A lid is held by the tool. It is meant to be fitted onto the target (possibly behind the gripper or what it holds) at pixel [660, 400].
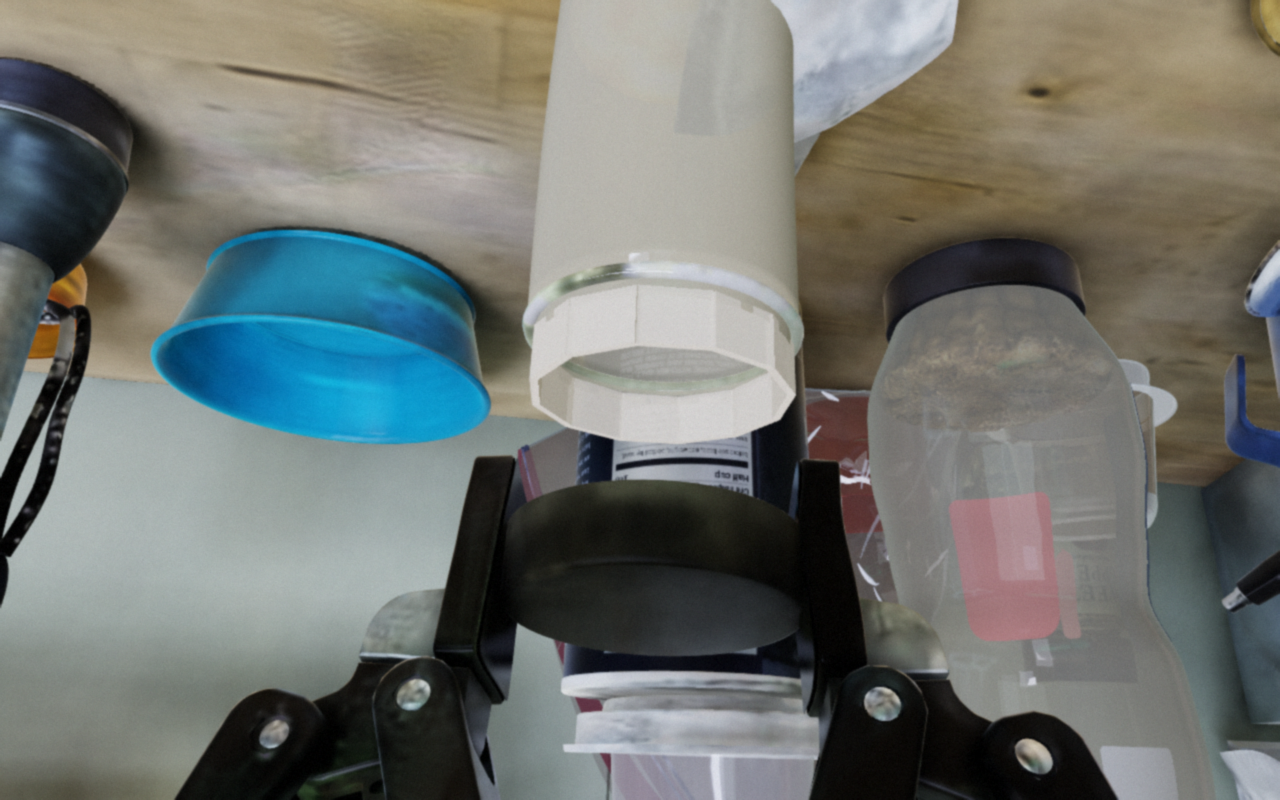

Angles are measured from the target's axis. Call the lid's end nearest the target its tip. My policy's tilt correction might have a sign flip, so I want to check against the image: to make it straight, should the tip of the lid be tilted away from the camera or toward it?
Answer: The tip should be tilted toward the camera.
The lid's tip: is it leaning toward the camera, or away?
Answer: away
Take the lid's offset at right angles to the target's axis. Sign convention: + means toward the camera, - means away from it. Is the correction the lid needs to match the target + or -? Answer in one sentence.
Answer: The correction is +.
